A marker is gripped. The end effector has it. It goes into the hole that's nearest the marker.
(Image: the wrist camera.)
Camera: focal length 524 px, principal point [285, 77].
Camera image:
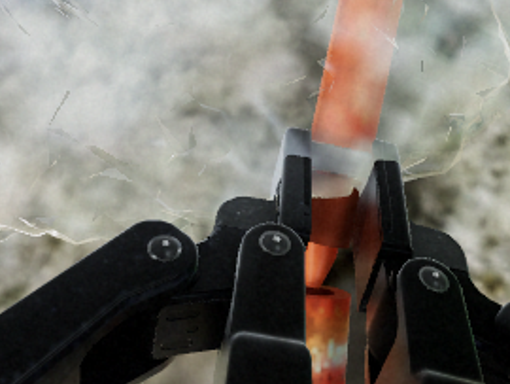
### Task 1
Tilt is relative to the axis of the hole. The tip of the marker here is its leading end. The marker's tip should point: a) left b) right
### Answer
b
